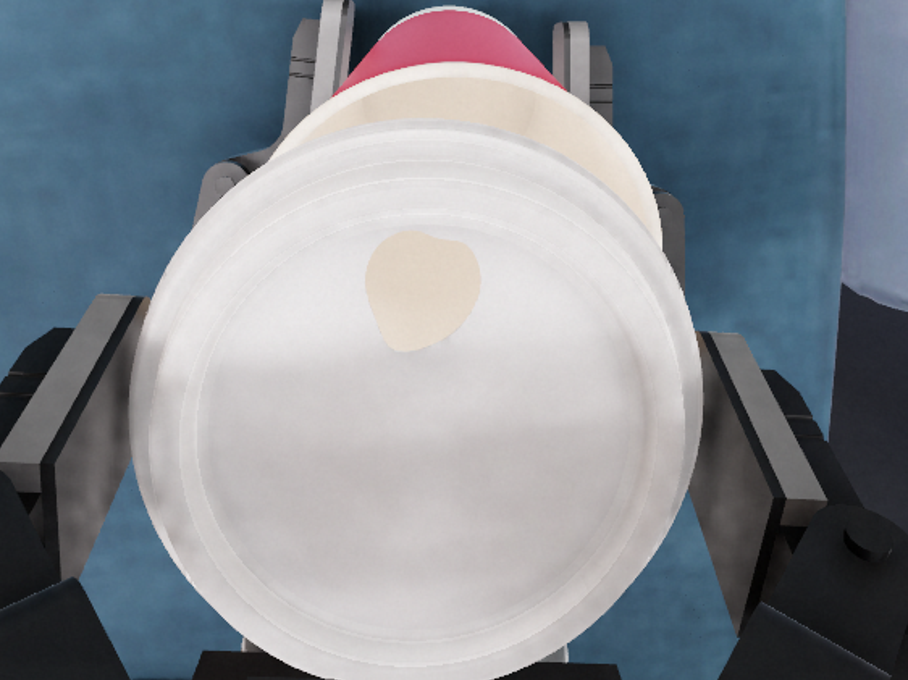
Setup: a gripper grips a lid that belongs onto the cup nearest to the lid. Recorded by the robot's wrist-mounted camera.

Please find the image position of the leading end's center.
(422, 396)
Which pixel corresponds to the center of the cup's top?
(454, 267)
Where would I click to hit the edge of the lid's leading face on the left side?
(134, 403)
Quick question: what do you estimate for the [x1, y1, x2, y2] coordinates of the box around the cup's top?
[240, 64, 664, 445]
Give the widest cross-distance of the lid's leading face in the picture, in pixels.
565 px
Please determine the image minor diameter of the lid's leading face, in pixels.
537 px
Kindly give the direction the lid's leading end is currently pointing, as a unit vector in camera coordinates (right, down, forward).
[-0.08, -0.09, 0.99]
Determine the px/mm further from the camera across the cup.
4.8
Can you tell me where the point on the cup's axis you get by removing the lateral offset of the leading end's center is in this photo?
(457, 394)
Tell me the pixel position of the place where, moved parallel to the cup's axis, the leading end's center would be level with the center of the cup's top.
(426, 269)
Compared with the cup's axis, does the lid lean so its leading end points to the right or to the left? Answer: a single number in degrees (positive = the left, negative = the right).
1.3
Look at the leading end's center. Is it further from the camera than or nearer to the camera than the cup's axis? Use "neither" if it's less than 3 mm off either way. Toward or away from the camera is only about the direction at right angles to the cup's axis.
neither
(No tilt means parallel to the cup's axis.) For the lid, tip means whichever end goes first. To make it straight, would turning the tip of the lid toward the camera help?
Yes
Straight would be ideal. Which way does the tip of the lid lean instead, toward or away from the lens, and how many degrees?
Away from the lens, 12.3°
